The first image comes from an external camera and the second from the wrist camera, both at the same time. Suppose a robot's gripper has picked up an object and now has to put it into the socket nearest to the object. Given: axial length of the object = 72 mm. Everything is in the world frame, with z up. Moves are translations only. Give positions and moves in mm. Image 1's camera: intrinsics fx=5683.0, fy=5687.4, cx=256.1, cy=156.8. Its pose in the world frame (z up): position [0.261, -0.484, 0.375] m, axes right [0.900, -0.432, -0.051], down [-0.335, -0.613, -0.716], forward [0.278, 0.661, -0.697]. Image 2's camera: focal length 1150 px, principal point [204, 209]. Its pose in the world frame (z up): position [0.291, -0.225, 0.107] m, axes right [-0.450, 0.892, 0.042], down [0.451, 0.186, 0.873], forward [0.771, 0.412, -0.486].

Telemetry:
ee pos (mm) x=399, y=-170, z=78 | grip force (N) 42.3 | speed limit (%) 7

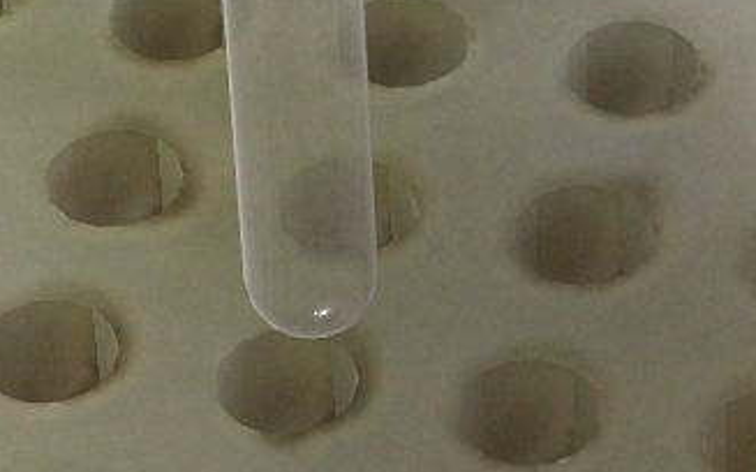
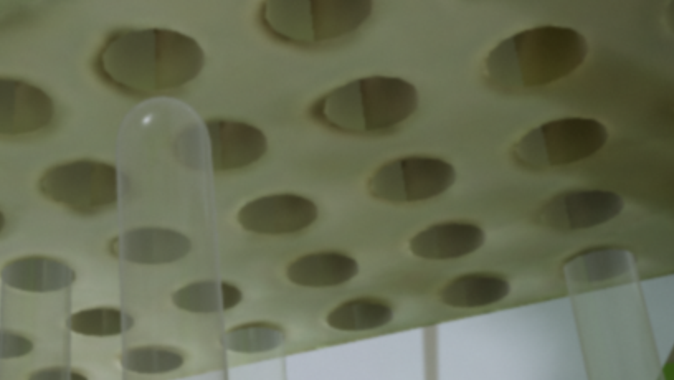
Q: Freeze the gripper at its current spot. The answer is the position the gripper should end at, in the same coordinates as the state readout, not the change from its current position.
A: x=399, y=-170, z=78
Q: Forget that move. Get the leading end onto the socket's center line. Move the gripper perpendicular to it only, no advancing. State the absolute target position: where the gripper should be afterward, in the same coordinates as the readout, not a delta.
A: x=395, y=-173, z=78
